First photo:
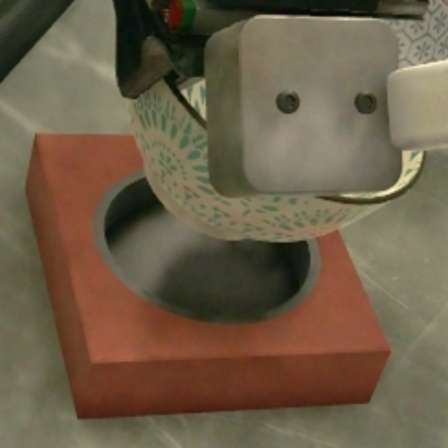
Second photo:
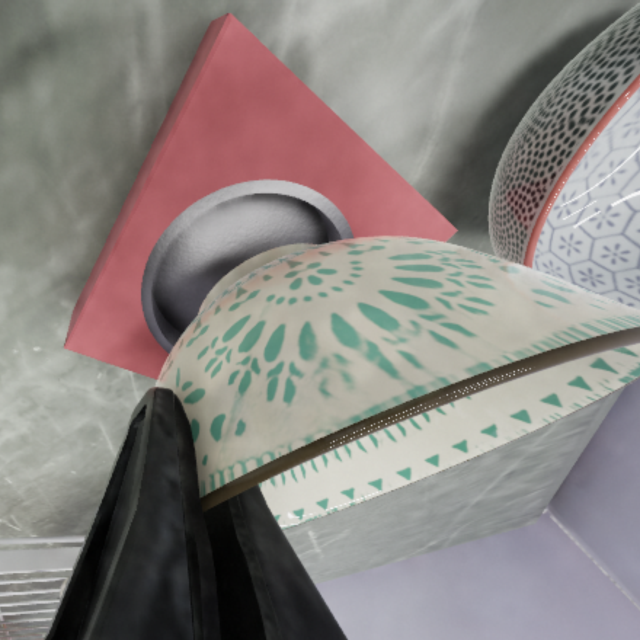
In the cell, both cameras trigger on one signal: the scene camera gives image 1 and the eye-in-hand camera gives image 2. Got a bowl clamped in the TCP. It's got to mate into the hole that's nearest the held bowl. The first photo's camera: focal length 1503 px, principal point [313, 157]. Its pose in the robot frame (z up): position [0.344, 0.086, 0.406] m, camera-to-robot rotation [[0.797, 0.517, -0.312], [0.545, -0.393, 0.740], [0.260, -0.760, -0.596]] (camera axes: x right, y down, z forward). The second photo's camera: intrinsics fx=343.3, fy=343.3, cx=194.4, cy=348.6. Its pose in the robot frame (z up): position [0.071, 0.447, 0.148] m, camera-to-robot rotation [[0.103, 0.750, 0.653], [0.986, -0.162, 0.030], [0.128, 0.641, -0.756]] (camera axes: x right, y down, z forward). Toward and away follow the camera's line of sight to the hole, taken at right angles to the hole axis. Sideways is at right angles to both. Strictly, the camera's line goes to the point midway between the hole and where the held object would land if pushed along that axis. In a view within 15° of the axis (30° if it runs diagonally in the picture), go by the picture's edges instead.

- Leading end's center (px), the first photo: [205, 185]
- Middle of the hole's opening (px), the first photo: [208, 239]
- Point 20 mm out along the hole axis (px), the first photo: [220, 201]
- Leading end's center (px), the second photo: [268, 306]
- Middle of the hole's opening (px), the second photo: [249, 296]
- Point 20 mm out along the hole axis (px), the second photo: [263, 324]
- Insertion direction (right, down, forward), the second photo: [-0.13, -0.64, 0.76]
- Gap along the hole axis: 20.9 mm
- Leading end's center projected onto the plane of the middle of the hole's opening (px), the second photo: [253, 277]
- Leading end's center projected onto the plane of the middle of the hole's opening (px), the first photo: [193, 226]

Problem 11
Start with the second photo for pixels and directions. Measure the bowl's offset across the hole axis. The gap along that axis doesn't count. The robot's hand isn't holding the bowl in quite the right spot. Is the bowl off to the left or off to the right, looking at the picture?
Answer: It's off to the right.

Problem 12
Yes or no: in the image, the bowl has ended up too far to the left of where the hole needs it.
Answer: No

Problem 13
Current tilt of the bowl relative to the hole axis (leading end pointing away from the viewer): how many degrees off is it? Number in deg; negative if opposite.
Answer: -16.8

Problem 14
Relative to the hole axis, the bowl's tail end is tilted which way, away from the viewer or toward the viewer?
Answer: Away

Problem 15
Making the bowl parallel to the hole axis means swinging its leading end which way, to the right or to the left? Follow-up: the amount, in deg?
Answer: Right, 1.4°

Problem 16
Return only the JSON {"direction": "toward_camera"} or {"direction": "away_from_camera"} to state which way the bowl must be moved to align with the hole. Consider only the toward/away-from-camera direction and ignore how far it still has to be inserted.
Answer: {"direction": "away_from_camera"}
